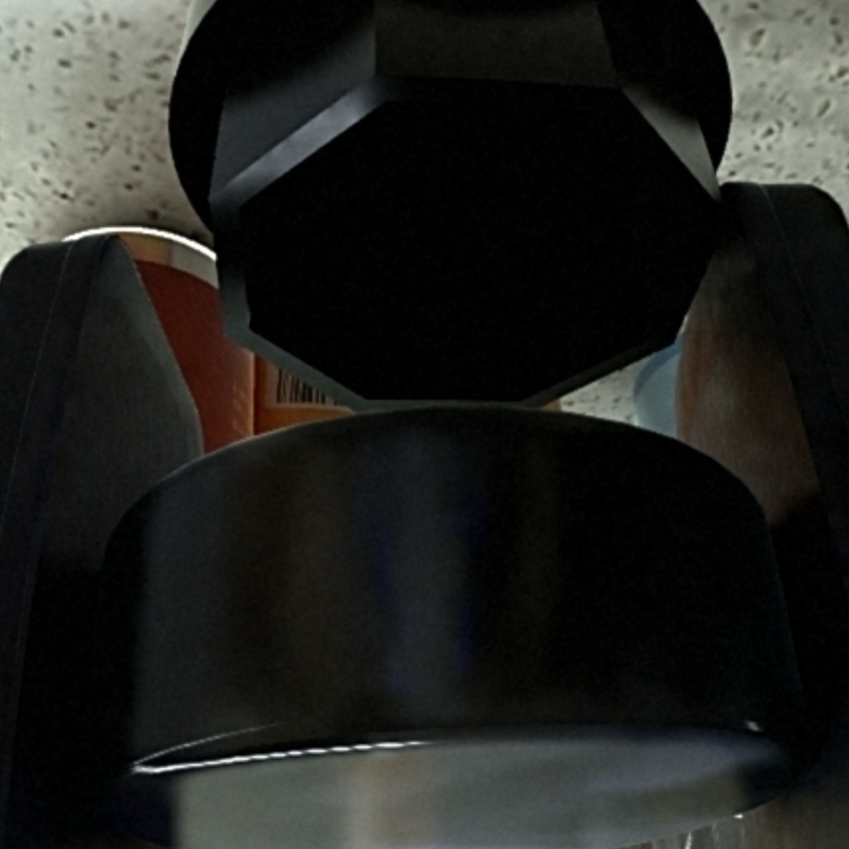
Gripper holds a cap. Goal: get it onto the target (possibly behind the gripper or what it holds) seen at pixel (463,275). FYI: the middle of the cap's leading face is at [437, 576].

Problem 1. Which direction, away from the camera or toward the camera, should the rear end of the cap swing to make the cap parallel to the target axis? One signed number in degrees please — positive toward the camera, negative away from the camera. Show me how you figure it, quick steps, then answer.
Leading end at [437, 576]
10 mm back along its center line: [448, 774]
If it were straight, that would be at [448, 773]
The difference has a component of 0.8 px away from the camera
At about 5.08 px/mm, that's 0.8 / 5.08 = 0.2 mm
Its rear end leans asin(0.2 / 10) = 1° that way, so its leading end points toward the camera
Answer: 1
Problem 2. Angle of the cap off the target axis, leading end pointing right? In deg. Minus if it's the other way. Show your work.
Leading end at [437, 576]
10 mm back along its center line: [448, 774]
If it were straight, that would be at [448, 773]
The difference has a component of 0.4 px left
At about 21.93 px/mm, that's 0.4 / 21.93 = 0.0 mm
Its rear end leans asin(0.0 / 10) = 0° that way
Answer: 0
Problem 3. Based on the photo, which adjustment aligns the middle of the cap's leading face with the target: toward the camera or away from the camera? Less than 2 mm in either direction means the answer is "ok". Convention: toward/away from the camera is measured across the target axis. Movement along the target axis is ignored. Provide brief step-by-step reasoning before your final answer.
Leading end at [437, 576], target at [463, 275]
Gap along the axis ≈ 13.5 mm
Pushed straight on, it lands at [425, 356]
Its miss has a component of 77.7 px away from the camera
Scale that way ≈ 11.71 px/mm
Offset = 77.7 / 11.71 = 6.6 mm
Answer: Toward
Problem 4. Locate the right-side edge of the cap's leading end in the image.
[757, 551]
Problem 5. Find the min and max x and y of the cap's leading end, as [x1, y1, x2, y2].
[107, 391, 764, 678]
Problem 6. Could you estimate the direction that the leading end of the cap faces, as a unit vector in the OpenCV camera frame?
[-0.06, -0.86, 0.51]
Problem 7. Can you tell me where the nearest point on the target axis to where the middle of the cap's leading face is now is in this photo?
[483, 509]
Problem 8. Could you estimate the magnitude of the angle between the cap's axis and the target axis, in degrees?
1°
